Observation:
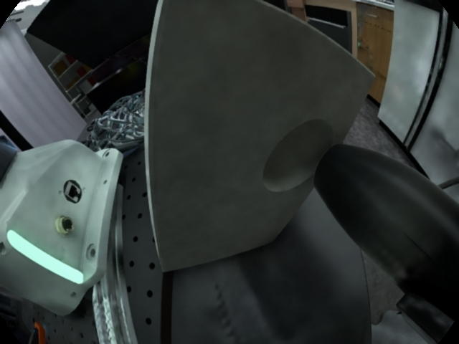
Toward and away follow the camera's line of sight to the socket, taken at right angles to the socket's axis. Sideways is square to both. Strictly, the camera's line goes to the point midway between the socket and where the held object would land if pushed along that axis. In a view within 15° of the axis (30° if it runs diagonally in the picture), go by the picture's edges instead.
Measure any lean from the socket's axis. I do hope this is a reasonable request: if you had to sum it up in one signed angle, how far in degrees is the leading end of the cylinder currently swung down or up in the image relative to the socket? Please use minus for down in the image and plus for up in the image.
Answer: -10°
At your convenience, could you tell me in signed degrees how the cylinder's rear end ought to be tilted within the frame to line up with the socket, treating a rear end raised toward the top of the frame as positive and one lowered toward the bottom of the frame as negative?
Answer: -10°
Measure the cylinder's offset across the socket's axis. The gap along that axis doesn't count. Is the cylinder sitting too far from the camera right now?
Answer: Yes
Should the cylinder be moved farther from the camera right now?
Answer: No
